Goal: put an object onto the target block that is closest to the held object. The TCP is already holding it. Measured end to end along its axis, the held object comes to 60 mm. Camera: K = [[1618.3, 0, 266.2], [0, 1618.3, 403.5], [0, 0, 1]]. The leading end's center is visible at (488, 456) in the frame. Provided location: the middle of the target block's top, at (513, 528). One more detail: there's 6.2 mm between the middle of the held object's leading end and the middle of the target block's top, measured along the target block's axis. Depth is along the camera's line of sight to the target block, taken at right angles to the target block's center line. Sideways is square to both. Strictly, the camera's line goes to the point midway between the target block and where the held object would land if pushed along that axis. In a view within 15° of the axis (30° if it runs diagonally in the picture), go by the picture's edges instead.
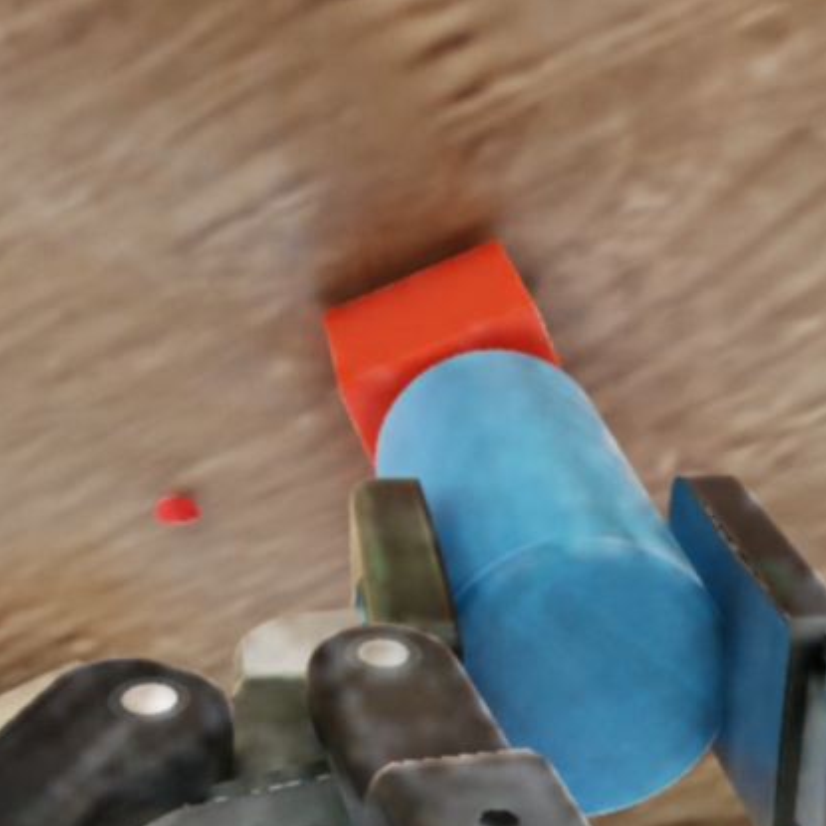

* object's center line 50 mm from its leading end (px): (559, 638)
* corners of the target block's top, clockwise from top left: (337, 392), (538, 308), (674, 652), (491, 723)
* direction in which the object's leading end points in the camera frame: [-0.01, -0.33, 0.94]
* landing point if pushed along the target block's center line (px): (480, 435)
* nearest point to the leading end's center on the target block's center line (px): (522, 550)
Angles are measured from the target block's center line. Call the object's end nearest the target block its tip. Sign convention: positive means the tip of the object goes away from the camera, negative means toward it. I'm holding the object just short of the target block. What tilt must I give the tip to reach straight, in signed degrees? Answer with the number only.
-5
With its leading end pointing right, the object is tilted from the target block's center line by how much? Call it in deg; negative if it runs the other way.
0
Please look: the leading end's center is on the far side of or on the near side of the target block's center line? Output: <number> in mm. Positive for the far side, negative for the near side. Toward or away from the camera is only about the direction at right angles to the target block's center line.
-15
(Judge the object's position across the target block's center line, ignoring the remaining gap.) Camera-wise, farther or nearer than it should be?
Nearer
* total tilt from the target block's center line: 5°
